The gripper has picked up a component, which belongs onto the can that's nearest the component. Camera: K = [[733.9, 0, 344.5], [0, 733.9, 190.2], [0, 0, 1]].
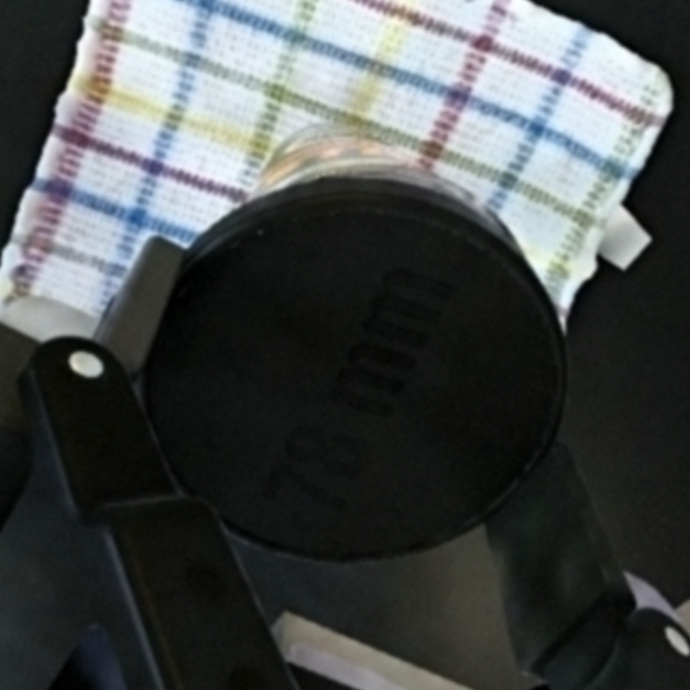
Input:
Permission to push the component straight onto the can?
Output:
Not yet. Tilt the component's tail end 3.5° right and 11.4° to the near side, pivoting on its leading end. Shift the component 5.0 mm right. Then guide it straight on.
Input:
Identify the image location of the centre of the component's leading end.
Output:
(351, 370)
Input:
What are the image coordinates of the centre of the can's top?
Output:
(369, 337)
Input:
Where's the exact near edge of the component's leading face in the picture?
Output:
(306, 180)
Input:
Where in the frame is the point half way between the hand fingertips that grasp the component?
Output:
(350, 351)
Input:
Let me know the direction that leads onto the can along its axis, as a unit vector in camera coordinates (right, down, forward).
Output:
[-0.05, -0.14, 0.99]
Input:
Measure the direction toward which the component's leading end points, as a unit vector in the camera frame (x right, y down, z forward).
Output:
[-0.03, -0.34, 0.94]
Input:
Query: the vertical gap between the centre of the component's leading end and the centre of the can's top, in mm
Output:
15.9 mm
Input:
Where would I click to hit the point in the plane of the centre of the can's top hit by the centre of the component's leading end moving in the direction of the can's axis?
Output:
(347, 342)
